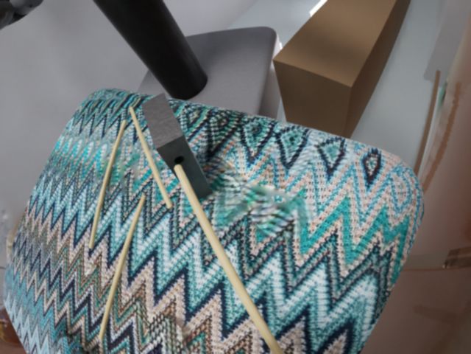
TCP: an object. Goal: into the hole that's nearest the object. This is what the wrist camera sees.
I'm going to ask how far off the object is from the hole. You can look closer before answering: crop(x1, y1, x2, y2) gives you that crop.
crop(130, 130, 230, 230)
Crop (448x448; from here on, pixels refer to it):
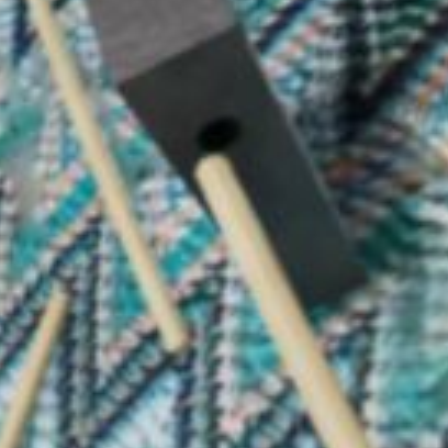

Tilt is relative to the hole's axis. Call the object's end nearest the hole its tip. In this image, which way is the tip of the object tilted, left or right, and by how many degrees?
Left, 2 degrees

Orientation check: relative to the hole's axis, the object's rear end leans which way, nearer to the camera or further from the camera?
further

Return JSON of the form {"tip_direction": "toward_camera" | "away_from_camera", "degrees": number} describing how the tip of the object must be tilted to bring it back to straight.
{"tip_direction": "away_from_camera", "degrees": 10}
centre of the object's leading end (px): [209, 162]
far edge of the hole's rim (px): [225, 148]
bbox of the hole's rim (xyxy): [196, 118, 242, 151]
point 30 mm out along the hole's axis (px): [279, 273]
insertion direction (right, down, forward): [-0.44, -0.77, 0.46]
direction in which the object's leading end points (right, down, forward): [-0.47, -0.83, 0.30]

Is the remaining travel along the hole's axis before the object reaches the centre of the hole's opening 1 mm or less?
no
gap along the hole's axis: 6 mm
